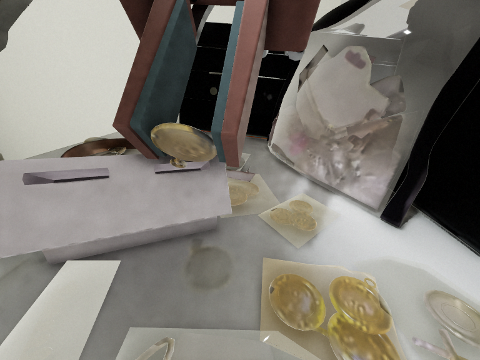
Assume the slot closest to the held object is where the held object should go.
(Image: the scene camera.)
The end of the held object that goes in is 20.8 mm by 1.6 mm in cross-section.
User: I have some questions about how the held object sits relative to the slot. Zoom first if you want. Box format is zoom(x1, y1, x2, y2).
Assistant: zoom(100, 80, 240, 220)
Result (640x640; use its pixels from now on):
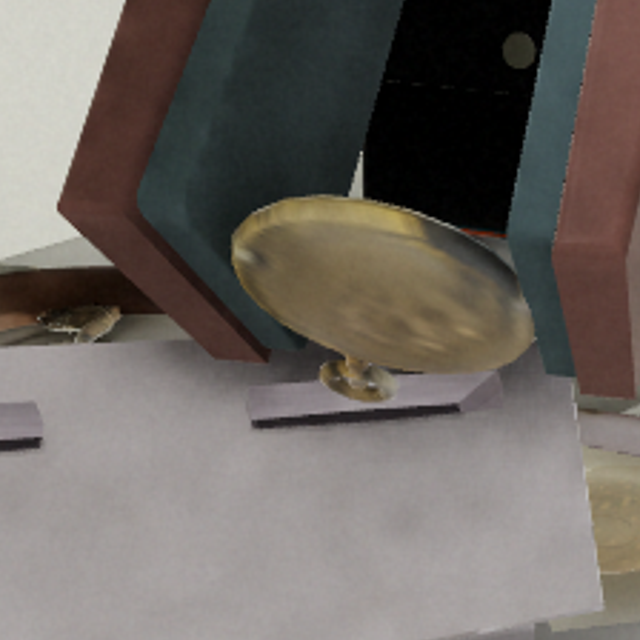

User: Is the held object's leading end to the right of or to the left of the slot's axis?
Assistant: Left

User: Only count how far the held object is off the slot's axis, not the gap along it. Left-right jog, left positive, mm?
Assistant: -2.5 mm

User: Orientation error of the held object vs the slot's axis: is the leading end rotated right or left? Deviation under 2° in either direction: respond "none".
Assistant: none

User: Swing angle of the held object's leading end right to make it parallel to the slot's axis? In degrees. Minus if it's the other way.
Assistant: +1

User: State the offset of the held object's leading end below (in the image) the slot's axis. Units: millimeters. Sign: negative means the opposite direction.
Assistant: 0.0

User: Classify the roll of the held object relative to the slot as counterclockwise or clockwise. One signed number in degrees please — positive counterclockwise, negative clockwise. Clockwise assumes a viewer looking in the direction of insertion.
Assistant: -20

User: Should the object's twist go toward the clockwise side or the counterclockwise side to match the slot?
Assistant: counterclockwise

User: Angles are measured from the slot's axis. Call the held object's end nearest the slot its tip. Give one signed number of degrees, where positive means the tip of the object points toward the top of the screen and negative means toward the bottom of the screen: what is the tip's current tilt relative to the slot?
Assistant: -9

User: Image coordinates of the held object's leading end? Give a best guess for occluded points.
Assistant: [355, 394]

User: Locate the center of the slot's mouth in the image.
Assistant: [382, 398]

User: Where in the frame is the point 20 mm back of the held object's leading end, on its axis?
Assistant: [388, 303]

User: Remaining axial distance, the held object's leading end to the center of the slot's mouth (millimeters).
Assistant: Hard to tell when looking along the axis: about 0 to 8 mm. A side view would settle it.

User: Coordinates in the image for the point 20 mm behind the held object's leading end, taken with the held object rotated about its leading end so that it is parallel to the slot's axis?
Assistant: [382, 343]

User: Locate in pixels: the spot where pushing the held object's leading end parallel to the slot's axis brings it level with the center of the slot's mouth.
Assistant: [354, 395]
